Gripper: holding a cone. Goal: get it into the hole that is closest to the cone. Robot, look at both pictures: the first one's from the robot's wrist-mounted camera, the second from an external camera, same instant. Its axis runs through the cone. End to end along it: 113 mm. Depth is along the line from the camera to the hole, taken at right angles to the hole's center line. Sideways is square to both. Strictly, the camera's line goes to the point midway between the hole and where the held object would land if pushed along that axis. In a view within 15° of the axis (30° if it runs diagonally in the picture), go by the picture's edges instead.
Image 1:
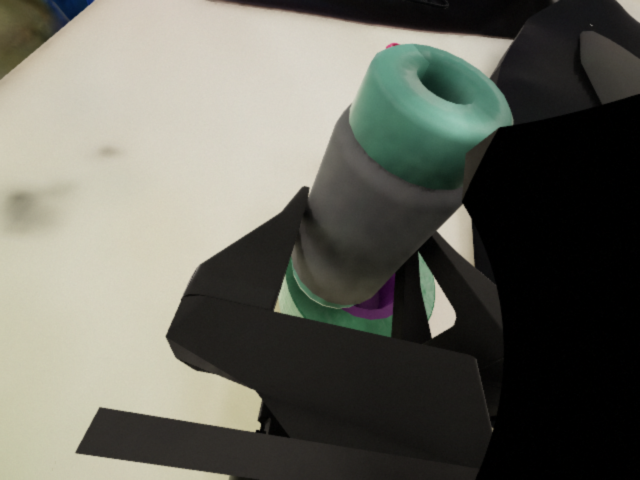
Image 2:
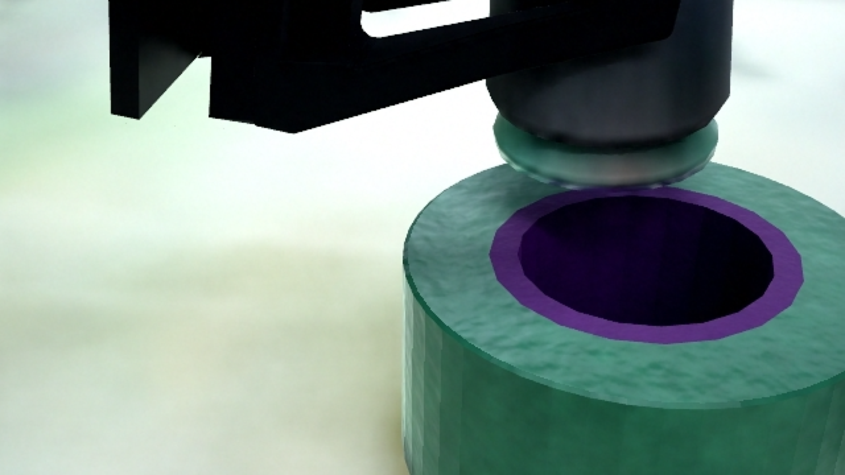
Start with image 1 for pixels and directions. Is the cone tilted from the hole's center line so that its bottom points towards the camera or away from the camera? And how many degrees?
Away, 1°
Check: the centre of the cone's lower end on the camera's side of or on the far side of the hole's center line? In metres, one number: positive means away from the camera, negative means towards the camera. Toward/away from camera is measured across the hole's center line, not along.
-0.020
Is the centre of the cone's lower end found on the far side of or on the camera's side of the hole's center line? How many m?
Camera's side, 0.020 m
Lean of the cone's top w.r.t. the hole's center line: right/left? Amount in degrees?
Right, 1°
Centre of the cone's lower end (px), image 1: [332, 267]
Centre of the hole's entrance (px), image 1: [363, 269]
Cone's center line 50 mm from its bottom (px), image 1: [361, 219]
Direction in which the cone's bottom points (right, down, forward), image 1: [-0.21, 0.49, 0.84]
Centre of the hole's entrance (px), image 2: [645, 255]
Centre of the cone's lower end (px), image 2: [604, 141]
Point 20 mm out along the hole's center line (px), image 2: [655, 170]
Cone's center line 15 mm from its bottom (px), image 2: [609, 79]
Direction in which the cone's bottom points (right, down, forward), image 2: [0.01, 0.86, 0.51]
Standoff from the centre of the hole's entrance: 0.015 m
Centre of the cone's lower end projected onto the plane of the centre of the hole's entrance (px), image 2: [598, 198]
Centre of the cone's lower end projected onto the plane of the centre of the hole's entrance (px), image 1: [327, 277]
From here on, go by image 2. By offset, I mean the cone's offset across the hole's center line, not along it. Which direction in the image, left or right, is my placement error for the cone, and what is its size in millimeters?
Left, 11 mm
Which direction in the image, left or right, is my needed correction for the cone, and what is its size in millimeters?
Right, 11 mm
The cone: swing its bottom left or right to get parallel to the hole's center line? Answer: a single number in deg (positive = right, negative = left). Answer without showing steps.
-1
